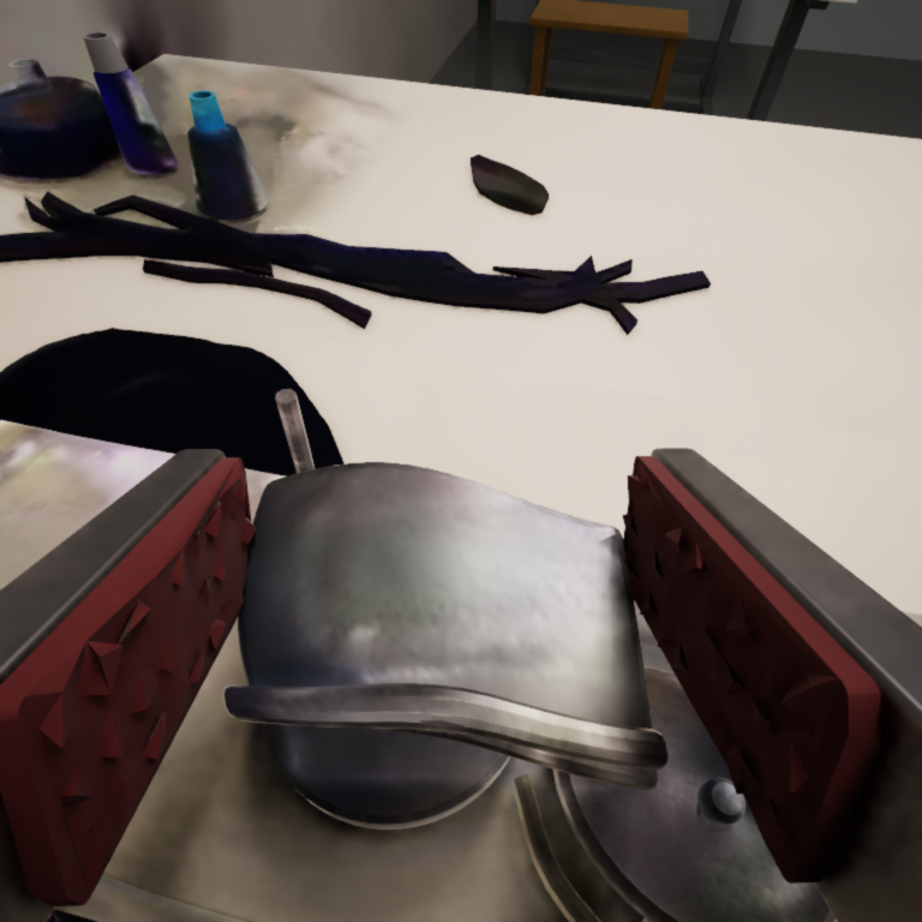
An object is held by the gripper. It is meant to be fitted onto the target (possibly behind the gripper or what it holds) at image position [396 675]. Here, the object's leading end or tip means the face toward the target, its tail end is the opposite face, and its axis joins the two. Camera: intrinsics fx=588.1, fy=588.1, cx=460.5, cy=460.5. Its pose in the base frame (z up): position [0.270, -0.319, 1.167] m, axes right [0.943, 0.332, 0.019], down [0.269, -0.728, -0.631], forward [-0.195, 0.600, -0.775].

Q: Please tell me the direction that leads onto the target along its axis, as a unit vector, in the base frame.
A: [0.00, 0.00, -1.00]
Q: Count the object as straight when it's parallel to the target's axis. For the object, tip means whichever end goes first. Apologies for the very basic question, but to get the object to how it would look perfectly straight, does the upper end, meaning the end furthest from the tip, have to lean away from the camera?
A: Yes
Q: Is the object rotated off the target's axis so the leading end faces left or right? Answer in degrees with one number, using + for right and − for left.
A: 1.4
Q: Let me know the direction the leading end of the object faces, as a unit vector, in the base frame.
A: [-0.10, 0.25, -0.96]
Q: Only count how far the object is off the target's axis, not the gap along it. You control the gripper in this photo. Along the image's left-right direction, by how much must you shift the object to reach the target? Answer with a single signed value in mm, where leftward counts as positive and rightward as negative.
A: +7.9 mm
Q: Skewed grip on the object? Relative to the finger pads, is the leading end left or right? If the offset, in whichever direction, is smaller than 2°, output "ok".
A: ok
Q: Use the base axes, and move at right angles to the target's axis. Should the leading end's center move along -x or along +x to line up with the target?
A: -x
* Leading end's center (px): (448, 601)
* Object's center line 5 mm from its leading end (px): (448, 593)
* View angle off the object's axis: 9.9°
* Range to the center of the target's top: 9.8 cm
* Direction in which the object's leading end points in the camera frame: [-0.03, 0.39, 0.92]
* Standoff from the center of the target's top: 26.1 mm
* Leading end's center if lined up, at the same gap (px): (382, 600)
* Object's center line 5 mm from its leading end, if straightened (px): (448, 581)
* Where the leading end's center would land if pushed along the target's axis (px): (447, 676)
